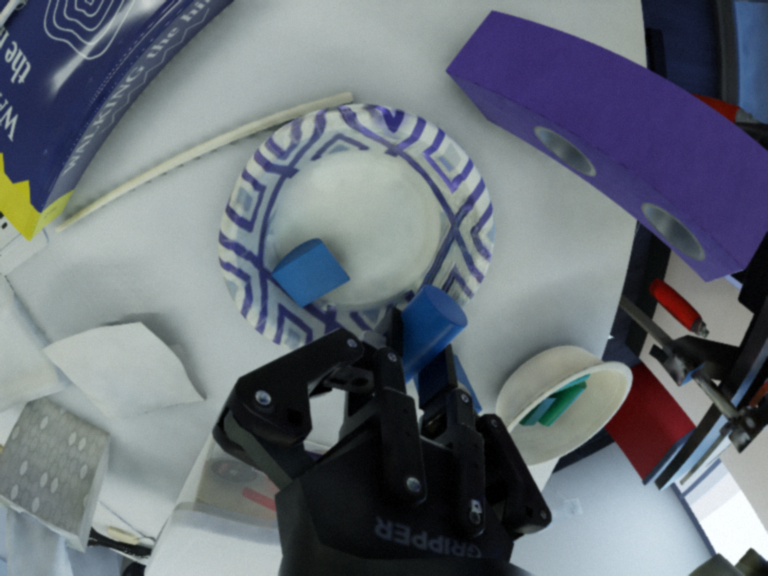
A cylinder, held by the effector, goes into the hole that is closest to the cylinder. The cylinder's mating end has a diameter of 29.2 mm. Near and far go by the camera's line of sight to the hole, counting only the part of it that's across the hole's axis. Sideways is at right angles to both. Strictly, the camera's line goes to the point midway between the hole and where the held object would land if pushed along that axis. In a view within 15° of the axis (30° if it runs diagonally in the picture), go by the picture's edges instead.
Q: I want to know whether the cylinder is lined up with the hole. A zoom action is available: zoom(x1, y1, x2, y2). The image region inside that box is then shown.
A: zoom(310, 80, 640, 410)
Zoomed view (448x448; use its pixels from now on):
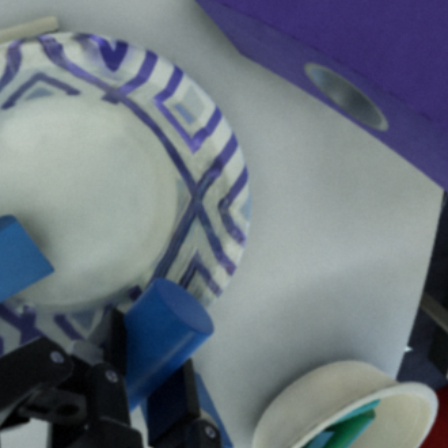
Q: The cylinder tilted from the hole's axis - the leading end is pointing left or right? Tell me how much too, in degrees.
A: Right, 3.5 degrees
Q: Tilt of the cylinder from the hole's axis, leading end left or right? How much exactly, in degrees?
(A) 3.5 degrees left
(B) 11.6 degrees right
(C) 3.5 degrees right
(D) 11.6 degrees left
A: C
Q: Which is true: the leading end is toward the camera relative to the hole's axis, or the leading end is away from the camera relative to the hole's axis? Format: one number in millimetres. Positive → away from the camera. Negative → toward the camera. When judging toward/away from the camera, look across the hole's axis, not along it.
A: 2.0
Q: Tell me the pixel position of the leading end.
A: [185, 305]
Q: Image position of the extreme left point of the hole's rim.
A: [310, 70]
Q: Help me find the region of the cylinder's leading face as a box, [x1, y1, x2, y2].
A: [154, 276, 215, 335]
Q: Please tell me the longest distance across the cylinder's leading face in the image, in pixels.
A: 80 px
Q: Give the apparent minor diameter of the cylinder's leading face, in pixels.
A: 27 px
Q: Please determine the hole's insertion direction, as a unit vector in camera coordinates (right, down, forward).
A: [0.55, -0.75, -0.36]
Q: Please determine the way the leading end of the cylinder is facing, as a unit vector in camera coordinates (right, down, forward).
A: [0.58, -0.70, -0.41]
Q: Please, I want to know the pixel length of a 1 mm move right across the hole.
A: 3.0
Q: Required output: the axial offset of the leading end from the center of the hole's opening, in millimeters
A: 93.0 mm
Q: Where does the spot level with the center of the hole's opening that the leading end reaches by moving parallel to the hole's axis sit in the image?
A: [344, 97]
